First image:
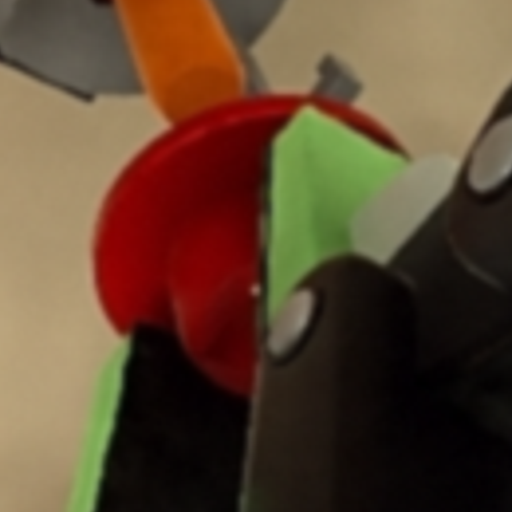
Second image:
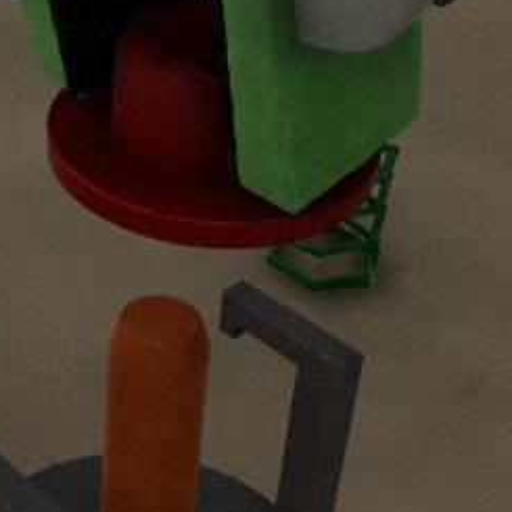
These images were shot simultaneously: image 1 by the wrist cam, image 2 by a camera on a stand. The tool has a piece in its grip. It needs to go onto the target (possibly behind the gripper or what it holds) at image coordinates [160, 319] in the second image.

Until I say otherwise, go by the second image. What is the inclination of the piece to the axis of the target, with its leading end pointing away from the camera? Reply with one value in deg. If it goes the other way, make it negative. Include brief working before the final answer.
If it were straight, the piece would be seen about 59° from end-on
It's seen about 56° from end-on
Its back end leans 59 - 56 = 3° closer to the camera, so its leading end points farther from the camera
So: 3
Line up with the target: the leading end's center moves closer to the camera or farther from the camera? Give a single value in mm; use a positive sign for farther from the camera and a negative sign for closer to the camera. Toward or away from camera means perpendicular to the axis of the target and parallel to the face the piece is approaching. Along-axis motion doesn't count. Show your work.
The second image: leading end at (209, 150), target at (160, 319)
The first image: leading end at (263, 237), target at (202, 98)
Let g be the gap along the axis, d the offset away from the second image's camera, and s the offset to the right in the second image
s ≈ 4.4 mm
In the second image it looks 21.2 mm out along the axis: 0.77 g + 0.64 d - 0.01 s = 21.2
In the first image it looks 0.2 mm across the axis (right is positive): 0.98 d - 0.22 s = 0.2
Solving: g = 26.6 mm, d = 1.2 mm
So: -1.2
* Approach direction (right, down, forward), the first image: [-0.33, -0.57, 0.76]
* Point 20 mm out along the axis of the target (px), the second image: (169, 196)
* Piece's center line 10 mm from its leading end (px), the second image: (215, 80)
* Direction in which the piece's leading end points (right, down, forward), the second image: [0.02, 0.83, 0.56]
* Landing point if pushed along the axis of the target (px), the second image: (193, 317)
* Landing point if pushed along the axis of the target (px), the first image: (214, 124)
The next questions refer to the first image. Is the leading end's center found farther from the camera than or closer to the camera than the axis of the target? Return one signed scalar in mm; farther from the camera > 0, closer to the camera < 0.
4.6
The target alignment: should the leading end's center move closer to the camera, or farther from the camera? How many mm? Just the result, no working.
4.6 mm closer
